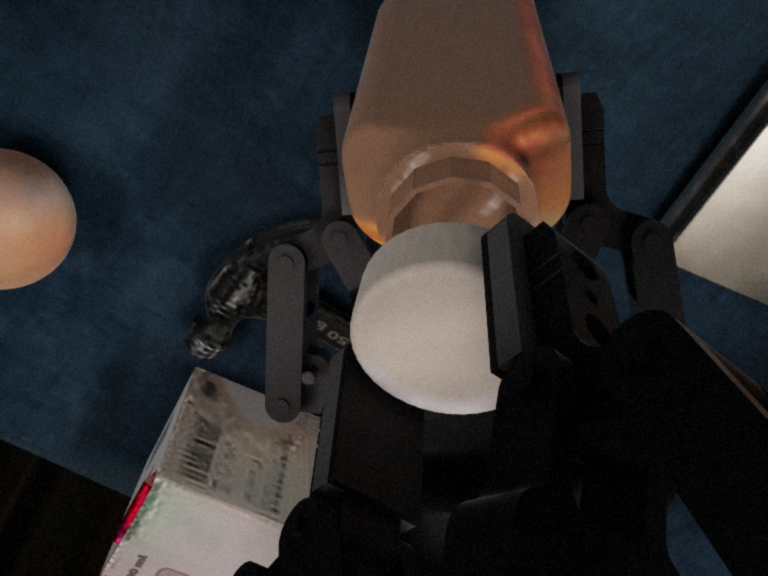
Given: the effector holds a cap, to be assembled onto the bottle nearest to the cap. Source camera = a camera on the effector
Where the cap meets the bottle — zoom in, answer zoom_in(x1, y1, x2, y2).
zoom_in(330, 100, 660, 430)
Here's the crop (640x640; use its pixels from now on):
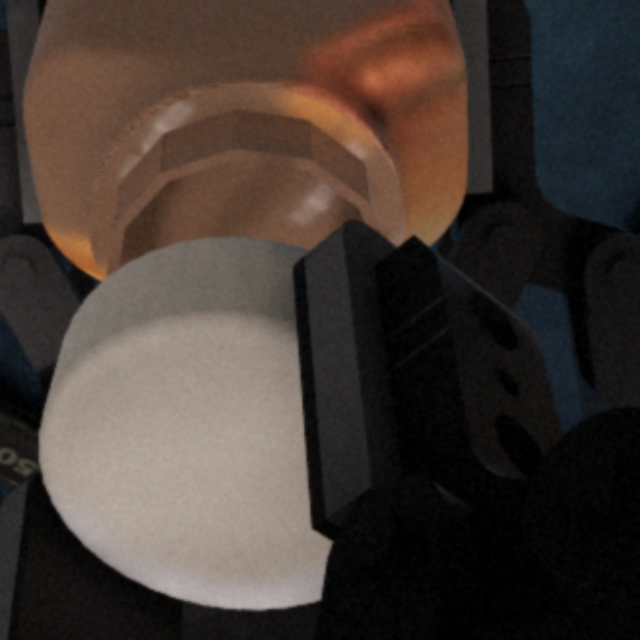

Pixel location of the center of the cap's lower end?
(242, 387)

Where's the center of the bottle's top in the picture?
(246, 275)

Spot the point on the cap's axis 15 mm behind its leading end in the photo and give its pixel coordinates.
(230, 478)

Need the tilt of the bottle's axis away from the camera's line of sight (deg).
32°

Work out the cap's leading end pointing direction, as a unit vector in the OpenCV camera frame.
[0.15, -0.61, 0.77]

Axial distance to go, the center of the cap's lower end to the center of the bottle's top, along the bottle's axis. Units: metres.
0.0241 m

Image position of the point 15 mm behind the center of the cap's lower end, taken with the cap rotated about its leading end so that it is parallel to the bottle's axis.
(241, 474)

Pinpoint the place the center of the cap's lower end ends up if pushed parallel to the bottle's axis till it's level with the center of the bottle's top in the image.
(242, 272)

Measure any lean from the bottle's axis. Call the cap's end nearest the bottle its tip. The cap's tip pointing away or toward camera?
toward

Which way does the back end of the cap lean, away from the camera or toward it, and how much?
Away from the camera, 2 degrees.

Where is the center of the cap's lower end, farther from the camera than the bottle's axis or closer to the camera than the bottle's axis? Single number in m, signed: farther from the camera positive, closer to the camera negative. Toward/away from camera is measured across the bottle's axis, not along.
-0.0005

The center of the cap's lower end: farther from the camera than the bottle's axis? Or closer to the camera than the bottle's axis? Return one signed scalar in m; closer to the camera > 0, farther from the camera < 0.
0.0005
